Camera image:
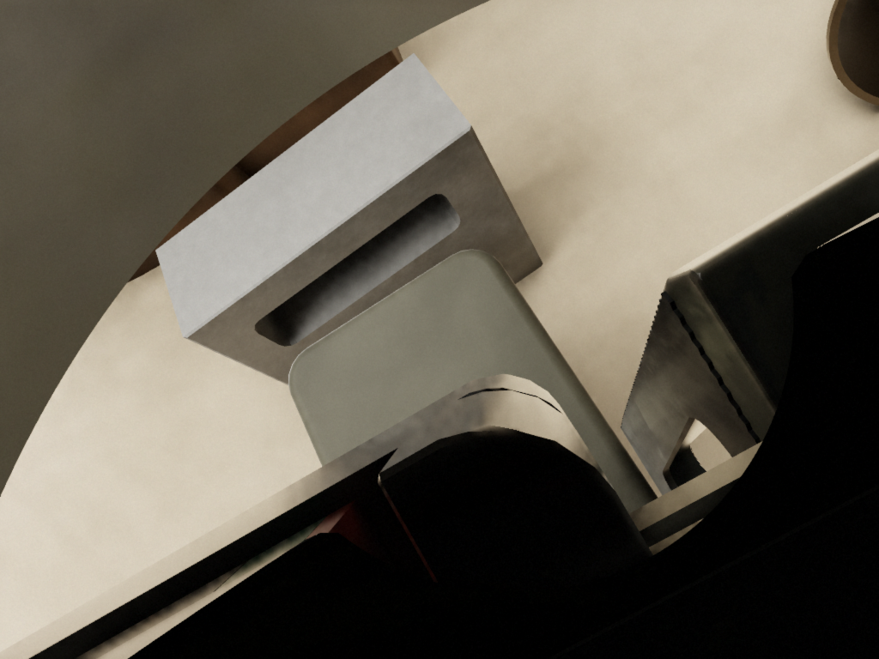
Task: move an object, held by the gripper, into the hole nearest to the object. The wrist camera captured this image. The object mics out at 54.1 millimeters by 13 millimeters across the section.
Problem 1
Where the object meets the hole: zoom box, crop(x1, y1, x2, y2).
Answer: crop(60, 40, 530, 510)
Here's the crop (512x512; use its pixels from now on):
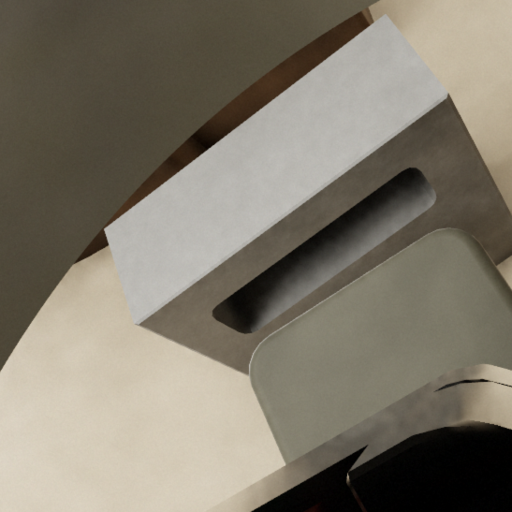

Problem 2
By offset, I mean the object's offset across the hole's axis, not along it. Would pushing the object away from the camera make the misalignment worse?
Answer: No

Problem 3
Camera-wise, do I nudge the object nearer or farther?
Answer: farther

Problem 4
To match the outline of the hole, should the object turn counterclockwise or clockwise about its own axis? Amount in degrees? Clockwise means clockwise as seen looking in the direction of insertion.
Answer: Counterclockwise, 4°

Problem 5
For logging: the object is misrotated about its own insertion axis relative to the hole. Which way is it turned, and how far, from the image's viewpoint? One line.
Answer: clockwise 4 degrees

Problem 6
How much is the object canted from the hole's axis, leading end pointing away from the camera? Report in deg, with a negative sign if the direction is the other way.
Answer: -5

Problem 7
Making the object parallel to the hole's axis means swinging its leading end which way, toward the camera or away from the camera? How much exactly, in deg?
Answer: Away, 5°

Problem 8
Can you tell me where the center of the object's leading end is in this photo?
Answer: (354, 292)

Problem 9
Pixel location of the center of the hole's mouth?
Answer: (325, 255)

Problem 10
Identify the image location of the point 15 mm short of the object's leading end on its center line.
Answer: (386, 350)

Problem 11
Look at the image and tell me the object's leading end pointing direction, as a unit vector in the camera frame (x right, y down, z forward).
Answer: [-0.46, -0.79, 0.41]

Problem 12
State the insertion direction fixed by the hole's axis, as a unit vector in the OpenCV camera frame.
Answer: [-0.44, -0.75, 0.49]

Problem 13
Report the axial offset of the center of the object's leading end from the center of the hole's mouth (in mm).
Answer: 17.4 mm

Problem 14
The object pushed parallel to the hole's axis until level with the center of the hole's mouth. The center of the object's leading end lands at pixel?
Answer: (323, 234)
